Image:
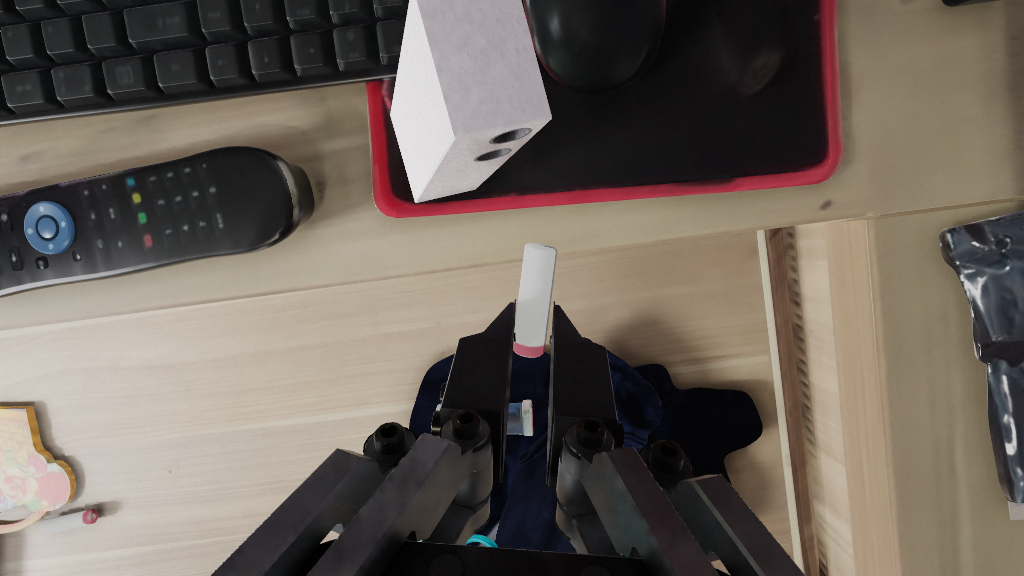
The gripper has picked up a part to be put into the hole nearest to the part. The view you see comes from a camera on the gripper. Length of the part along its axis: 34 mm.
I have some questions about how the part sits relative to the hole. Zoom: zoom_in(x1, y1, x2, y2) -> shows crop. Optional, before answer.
zoom_in(380, 90, 700, 410)
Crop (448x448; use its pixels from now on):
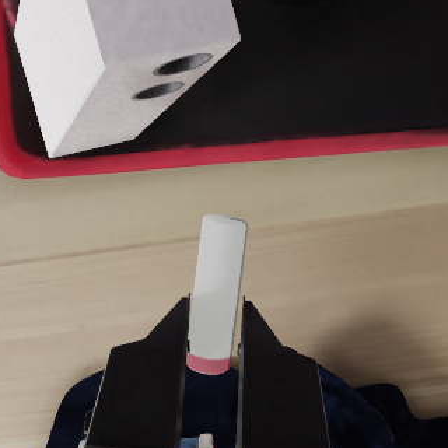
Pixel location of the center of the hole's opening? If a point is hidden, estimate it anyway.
[182, 64]
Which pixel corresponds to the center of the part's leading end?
[225, 215]
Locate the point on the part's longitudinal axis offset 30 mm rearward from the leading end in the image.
[208, 352]
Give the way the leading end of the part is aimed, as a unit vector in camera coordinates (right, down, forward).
[0.12, -0.99, -0.10]
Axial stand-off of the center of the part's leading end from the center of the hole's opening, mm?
32.9 mm
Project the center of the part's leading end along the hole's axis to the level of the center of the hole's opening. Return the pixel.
[185, 64]
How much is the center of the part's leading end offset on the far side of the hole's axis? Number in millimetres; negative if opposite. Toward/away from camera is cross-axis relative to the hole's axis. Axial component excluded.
0.4
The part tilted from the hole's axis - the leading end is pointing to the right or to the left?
Right
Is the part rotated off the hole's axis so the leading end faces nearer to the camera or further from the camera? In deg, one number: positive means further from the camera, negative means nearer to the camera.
0
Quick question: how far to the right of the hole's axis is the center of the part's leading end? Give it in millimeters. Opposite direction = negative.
0.6
